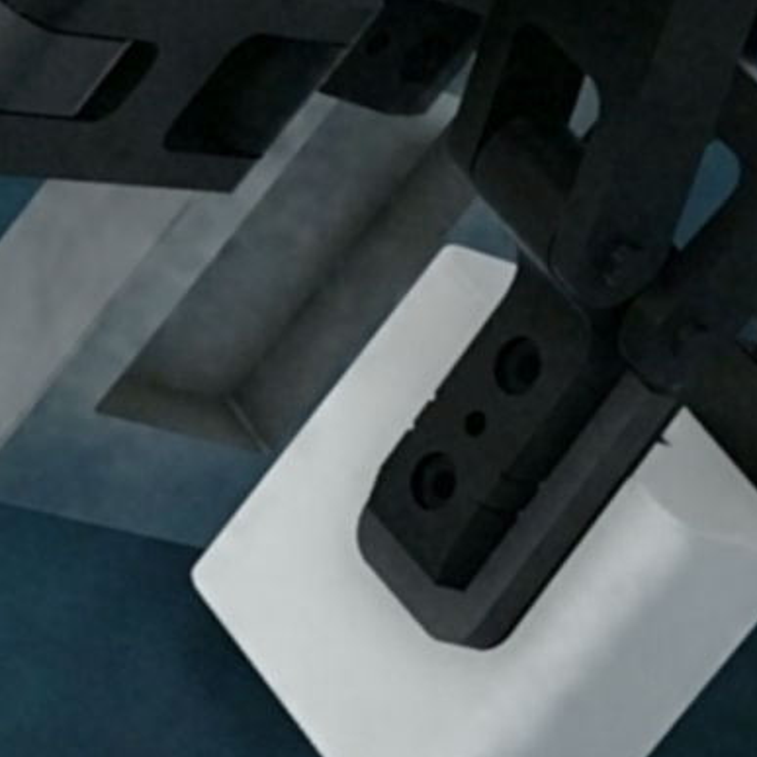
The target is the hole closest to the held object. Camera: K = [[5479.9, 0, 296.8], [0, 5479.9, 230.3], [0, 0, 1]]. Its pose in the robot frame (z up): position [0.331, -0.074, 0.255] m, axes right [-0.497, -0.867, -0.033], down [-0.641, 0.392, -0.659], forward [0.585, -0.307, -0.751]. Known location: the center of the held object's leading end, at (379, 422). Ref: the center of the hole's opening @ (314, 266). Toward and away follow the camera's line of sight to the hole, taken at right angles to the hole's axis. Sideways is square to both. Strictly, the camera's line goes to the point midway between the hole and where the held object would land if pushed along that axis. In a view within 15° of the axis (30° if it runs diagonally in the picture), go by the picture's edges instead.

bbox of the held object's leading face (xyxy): [183, 237, 573, 598]
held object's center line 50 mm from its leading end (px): (613, 713)
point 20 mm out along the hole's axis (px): (402, 379)
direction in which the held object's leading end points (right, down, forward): [-0.51, -0.62, 0.60]
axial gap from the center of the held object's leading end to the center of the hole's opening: 19 mm
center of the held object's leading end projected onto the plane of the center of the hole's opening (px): (296, 314)
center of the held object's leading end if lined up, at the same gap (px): (398, 375)
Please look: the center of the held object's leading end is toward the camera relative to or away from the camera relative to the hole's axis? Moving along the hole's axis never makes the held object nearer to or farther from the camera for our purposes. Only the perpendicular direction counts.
away
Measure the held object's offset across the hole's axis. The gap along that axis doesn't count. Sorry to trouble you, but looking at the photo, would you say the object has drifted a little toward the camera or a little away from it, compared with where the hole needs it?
away
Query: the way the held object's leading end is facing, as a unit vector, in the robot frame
[1.00, 0.01, -0.02]
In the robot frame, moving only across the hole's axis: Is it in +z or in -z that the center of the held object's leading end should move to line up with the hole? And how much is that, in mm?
+z, 7 mm
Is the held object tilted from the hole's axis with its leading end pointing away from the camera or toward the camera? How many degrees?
away, 1 degree
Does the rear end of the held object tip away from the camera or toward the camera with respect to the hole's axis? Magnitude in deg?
toward, 1 degree
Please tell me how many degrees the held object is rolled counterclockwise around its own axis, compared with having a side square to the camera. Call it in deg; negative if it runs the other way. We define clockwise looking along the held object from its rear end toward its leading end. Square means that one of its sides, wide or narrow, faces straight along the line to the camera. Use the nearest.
22
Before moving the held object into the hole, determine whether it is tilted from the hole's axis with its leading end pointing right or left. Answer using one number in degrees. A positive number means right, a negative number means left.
-1
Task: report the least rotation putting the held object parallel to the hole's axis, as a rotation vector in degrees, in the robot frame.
[0, -1, -1]
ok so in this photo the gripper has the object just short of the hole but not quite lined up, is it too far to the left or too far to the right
too far to the left
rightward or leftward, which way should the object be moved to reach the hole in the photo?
rightward
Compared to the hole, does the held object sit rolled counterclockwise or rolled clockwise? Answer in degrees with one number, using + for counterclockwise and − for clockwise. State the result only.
0
